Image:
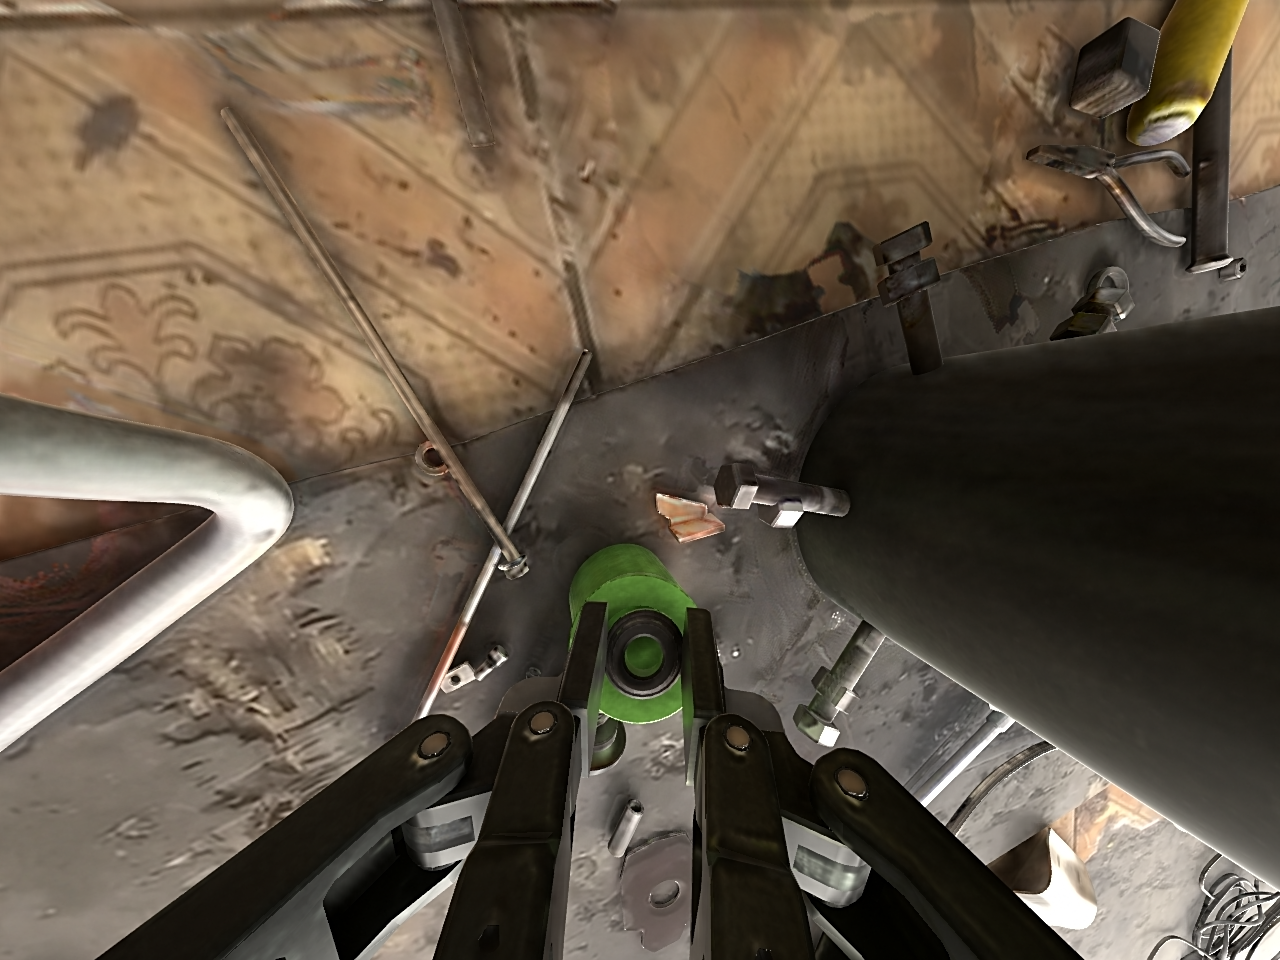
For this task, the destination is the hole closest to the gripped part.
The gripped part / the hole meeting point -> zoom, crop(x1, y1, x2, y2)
crop(570, 570, 730, 730)
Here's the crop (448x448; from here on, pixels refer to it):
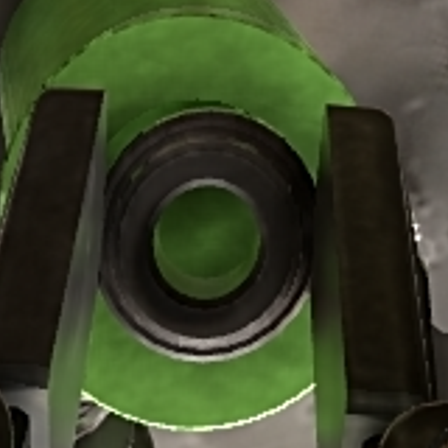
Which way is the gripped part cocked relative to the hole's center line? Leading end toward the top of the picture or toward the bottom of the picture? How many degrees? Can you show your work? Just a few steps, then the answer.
Leading end at (207, 223)
10 mm back along its center line: (206, 242)
If it were straight, that would be at (206, 247)
The difference has a component of 5.6 px toward the top of the picture
At about 10.27 px/mm, that's 5.6 / 10.27 = 0.5 mm
Its back end leans asin(0.5 / 10) = 3° that way, so its leading end points toward the bottom of the picture
=> down, 3°
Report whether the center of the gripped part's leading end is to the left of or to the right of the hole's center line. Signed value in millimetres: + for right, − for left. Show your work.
Leading end at (207, 223), hole at (192, 216)
Gap along the axis ≈ 3.6 mm
Pushed straight in, it lands at (207, 216)
Its miss has a component of 15.0 px right
Scale that way ≈ 8.67 px/mm
Offset = 15.0 / 8.67 = 1.7 mm
=> 1.7
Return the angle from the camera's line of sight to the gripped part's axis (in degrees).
10°
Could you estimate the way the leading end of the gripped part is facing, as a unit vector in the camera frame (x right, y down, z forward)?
[0.02, 0.23, 0.97]
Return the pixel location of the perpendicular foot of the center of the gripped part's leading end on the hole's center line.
(191, 223)
